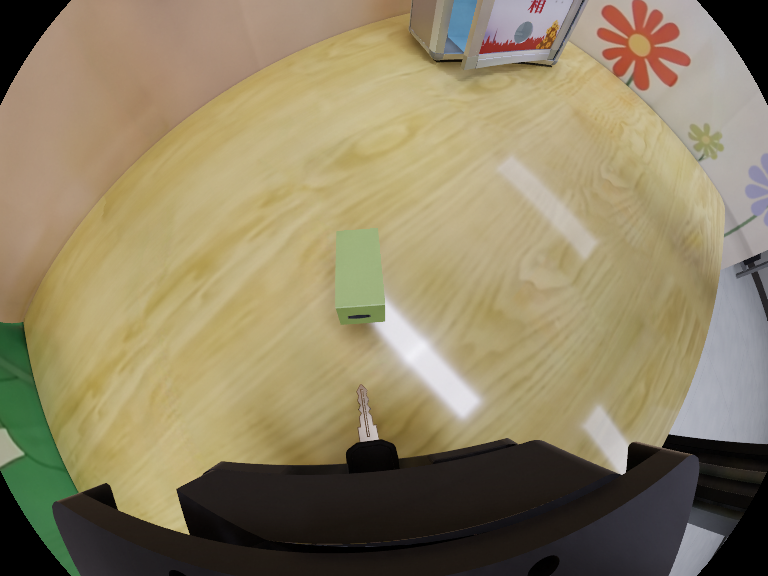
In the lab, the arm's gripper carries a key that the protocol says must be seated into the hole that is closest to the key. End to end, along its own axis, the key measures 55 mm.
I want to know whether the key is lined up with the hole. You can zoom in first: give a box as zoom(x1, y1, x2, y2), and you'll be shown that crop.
zoom(260, 250, 470, 460)
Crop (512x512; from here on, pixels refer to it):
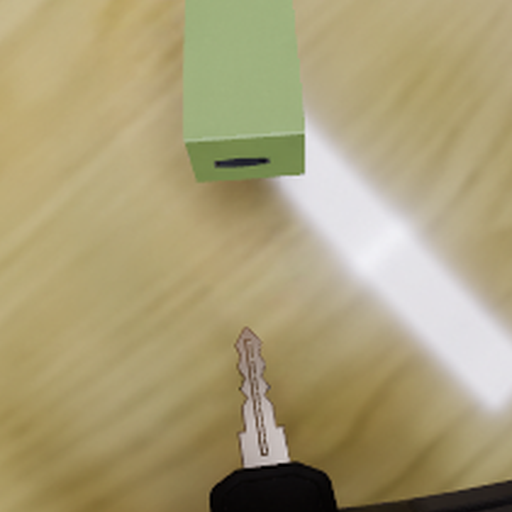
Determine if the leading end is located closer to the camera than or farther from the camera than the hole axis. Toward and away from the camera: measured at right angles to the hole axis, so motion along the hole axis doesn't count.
farther
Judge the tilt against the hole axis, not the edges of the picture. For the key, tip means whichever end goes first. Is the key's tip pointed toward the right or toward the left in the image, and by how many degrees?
Toward the left, 5°
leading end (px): x=246, y=327
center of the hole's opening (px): x=241, y=162
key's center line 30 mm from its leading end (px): x=271, y=496
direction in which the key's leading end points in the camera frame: [-0.16, -0.85, 0.50]
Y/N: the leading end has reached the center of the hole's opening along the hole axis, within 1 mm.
no
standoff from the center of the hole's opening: 29.5 mm
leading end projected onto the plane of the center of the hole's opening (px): x=238, y=177
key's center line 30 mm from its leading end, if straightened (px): x=257, y=498
